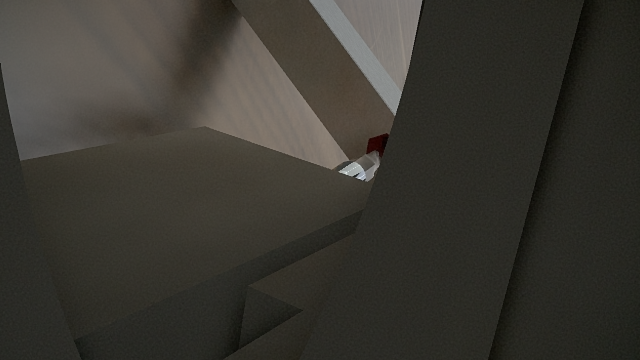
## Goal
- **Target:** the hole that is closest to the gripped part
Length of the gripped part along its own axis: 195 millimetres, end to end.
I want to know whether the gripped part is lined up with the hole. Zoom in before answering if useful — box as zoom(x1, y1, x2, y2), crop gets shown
zoom(320, 110, 420, 210)
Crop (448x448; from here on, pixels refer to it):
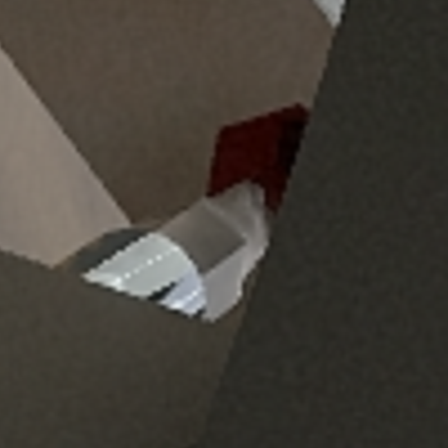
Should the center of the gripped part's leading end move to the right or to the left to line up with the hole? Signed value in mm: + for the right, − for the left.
1.2
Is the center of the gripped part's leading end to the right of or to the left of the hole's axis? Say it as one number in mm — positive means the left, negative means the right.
1.2
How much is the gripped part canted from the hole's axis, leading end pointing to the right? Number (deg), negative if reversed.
1
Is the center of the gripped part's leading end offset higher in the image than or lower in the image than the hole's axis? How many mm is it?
1.2 mm lower
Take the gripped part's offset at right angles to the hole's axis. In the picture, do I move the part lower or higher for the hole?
Move it higher in the picture.
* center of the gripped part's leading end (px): (257, 211)
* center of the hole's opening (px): (283, 188)
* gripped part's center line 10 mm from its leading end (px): (212, 245)
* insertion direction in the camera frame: [0.35, -0.25, 0.91]
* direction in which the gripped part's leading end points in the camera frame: [0.36, -0.24, 0.90]
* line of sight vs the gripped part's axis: 20°
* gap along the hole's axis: 1.7 mm
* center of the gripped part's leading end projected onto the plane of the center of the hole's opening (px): (264, 205)
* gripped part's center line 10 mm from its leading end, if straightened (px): (213, 246)
